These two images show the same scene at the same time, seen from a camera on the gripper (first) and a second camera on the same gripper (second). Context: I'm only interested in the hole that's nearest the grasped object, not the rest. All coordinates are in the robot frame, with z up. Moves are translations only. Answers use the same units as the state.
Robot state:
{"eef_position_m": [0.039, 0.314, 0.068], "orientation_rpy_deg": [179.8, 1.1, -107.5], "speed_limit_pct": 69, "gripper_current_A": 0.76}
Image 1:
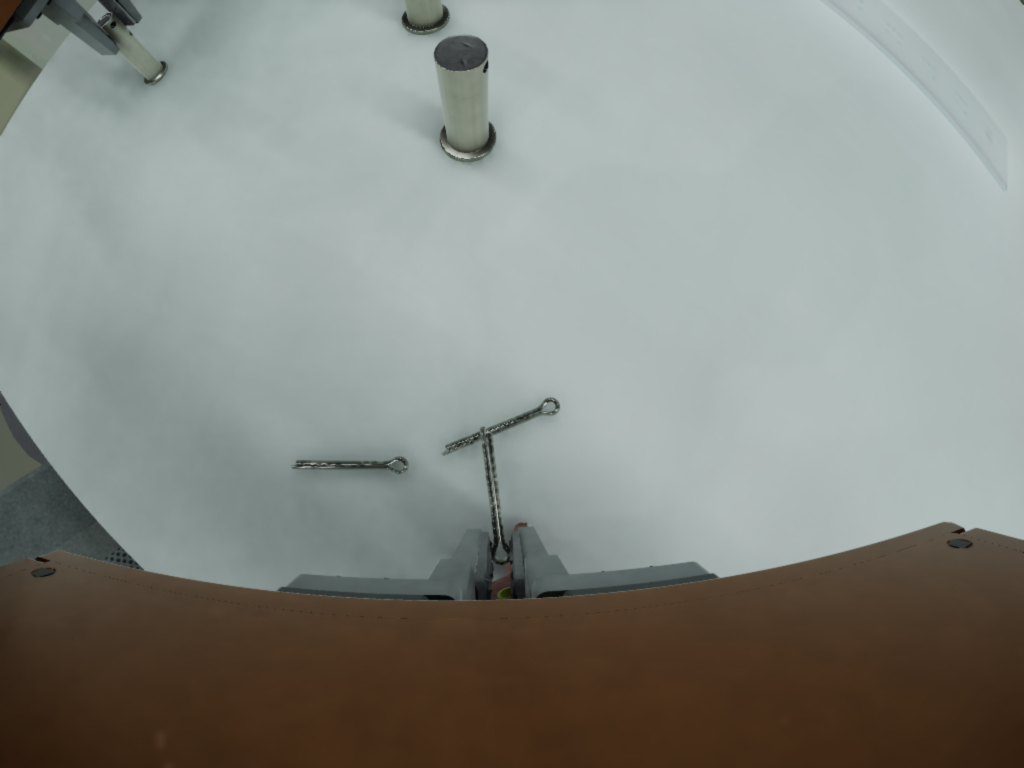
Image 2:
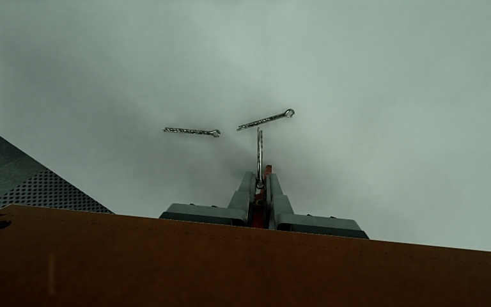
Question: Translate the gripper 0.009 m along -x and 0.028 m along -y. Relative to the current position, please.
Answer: [-0.009, -0.028, 0.000]

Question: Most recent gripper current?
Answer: 0.76 A
